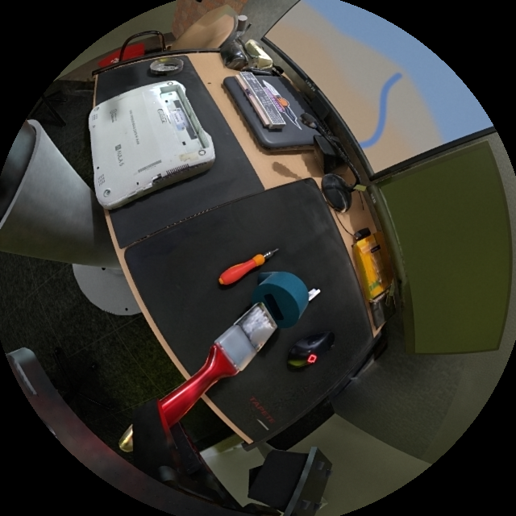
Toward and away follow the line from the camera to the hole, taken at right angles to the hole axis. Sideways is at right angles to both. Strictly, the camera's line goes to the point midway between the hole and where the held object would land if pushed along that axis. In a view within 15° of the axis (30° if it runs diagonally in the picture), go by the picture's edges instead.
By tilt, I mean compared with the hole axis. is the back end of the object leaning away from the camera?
no
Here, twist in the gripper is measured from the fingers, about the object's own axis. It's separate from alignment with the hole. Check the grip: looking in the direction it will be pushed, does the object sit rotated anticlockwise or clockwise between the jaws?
It sits rotated anticlockwise between the jaws.
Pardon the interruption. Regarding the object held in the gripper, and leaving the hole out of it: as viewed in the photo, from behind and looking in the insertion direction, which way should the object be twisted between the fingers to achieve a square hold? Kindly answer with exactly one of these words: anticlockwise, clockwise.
clockwise
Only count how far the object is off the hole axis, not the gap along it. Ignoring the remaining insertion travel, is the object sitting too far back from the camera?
No.
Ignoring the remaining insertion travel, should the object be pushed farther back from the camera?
Yes.
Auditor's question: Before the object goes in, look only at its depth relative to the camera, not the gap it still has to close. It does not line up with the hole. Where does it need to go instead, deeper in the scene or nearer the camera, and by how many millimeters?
Deeper in the scene, 9.7 mm
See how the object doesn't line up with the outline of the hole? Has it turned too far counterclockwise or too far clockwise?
counterclockwise
